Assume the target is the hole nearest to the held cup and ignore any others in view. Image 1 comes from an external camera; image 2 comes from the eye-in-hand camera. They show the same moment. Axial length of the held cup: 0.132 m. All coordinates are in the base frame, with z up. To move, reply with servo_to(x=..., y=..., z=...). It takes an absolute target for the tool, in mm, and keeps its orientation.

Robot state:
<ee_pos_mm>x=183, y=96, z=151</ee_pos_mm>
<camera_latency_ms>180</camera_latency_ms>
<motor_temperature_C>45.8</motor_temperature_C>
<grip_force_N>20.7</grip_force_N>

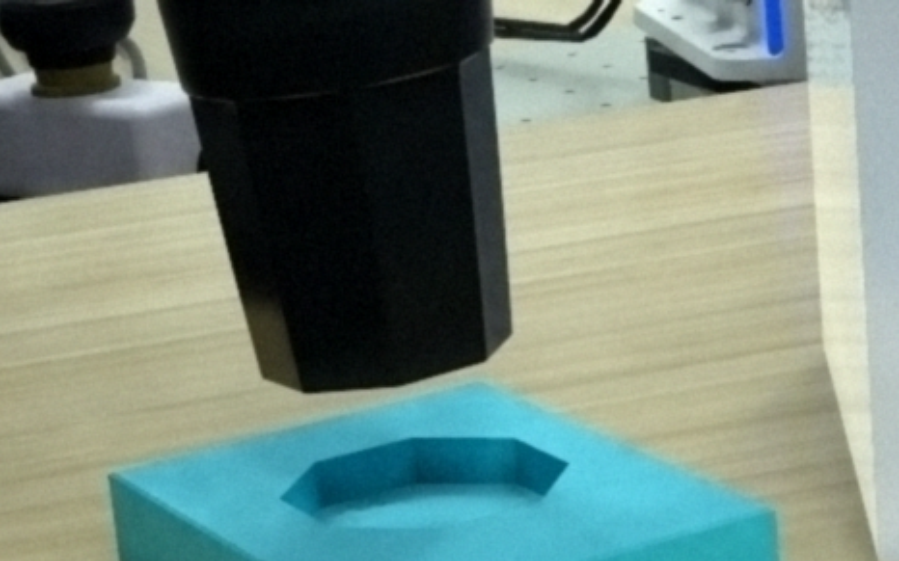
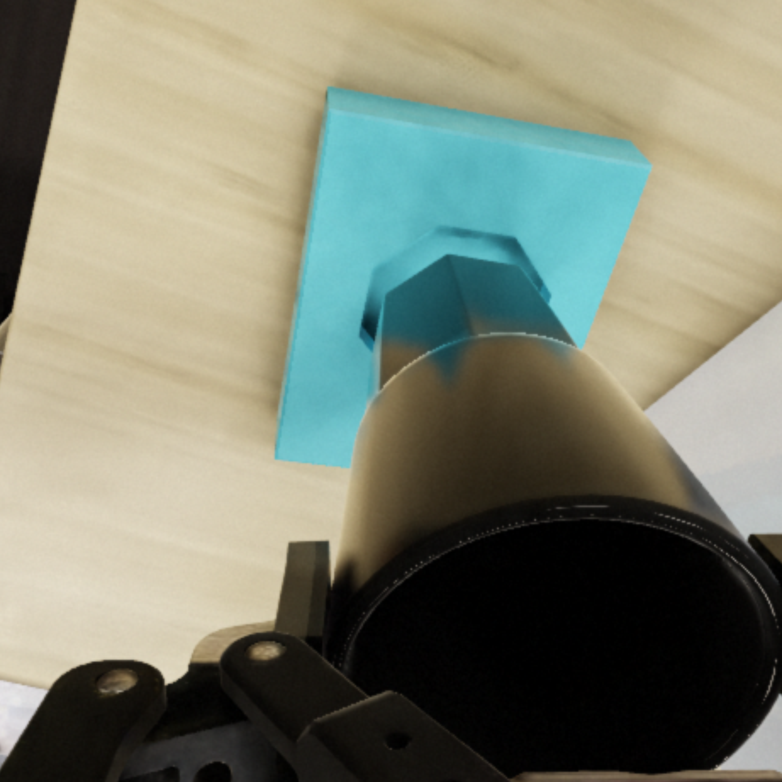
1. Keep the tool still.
servo_to(x=183, y=96, z=151)
